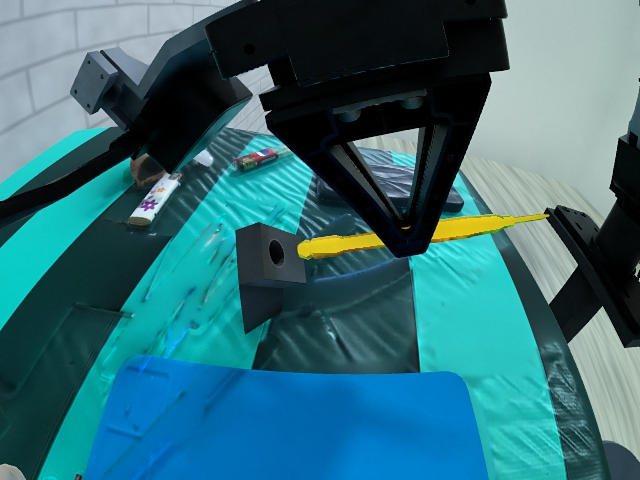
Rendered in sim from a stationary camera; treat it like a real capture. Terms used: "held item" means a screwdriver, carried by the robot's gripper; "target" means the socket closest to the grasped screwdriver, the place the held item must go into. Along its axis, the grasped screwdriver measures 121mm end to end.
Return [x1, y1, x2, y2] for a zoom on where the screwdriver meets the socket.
[250, 180, 380, 310]
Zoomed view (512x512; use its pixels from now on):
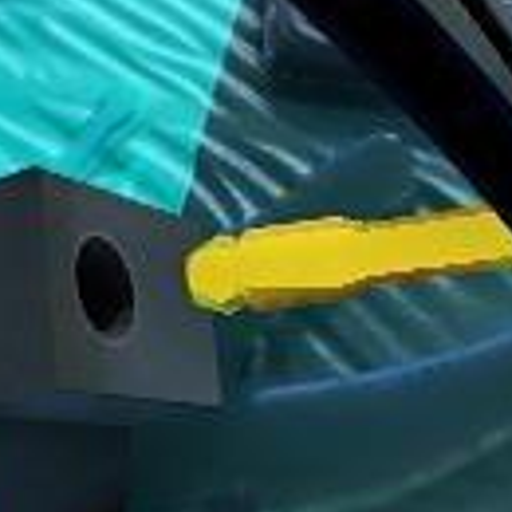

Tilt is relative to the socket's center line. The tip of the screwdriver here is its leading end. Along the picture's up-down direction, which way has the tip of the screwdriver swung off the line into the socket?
Upward

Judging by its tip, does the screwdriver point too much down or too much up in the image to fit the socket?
up

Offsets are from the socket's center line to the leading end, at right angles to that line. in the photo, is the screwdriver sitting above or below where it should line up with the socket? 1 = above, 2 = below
2

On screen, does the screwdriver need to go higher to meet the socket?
Yes

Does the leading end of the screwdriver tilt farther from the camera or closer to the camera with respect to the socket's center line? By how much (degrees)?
12 degrees closer

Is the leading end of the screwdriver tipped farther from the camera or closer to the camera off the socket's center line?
Closer

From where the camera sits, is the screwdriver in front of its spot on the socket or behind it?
behind

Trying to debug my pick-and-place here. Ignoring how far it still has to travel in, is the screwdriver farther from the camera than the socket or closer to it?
Farther

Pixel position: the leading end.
x=194, y=278

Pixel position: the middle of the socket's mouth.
x=106, y=288

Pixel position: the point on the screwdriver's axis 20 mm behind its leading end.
x=359, y=256

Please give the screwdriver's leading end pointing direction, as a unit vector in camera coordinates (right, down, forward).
[-0.96, 0.14, 0.23]

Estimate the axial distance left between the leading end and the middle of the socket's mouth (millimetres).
9.6

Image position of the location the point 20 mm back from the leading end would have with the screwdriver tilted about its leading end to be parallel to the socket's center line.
x=345, y=239

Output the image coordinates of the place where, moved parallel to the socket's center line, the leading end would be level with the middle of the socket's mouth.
x=128, y=295

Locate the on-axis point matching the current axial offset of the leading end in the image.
x=172, y=270
